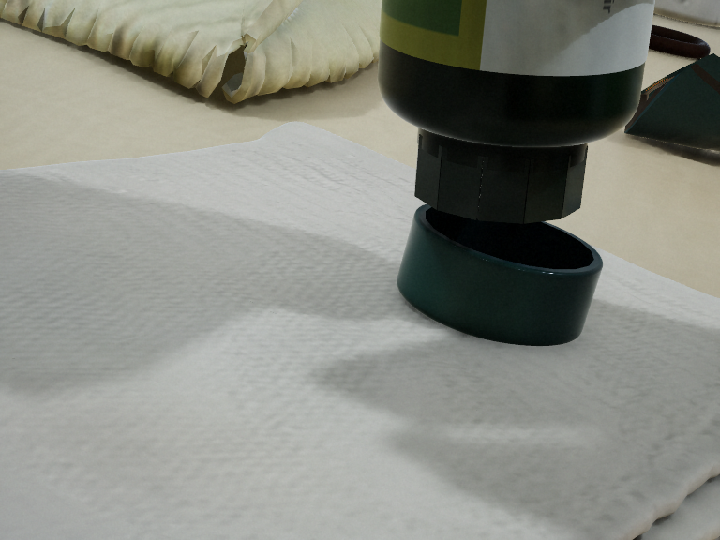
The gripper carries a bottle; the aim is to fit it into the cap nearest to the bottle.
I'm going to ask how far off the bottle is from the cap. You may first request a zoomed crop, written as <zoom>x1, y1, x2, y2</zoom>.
<zoom>250, 0, 620, 370</zoom>
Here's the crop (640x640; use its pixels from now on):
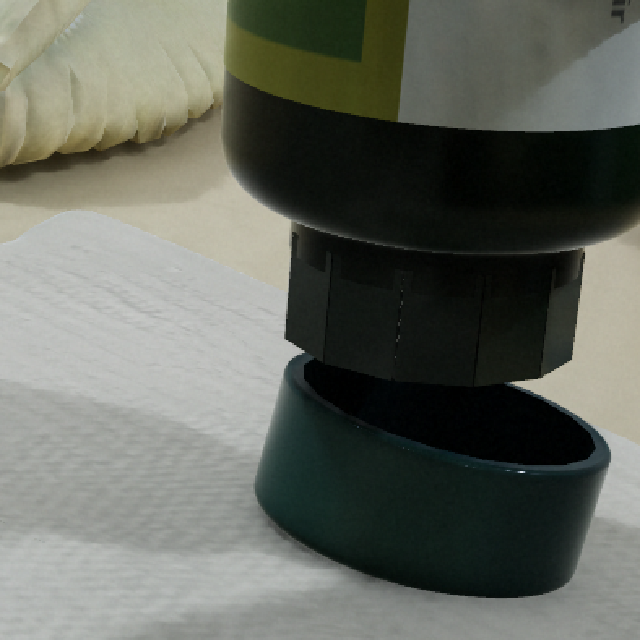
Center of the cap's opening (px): [448, 407]
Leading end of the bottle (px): [426, 337]
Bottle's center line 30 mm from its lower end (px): [452, 77]
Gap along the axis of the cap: 7.6 mm
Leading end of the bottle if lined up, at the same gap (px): [466, 346]
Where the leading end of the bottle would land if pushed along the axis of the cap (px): [409, 398]
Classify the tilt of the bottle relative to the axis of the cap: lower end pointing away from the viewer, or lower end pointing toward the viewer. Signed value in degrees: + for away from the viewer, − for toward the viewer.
3
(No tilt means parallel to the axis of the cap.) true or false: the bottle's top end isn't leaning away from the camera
true
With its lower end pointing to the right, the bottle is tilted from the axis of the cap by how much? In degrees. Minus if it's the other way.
10
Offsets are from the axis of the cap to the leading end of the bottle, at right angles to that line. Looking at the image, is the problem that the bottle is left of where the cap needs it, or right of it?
It's left of it.
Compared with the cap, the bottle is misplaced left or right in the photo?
Left
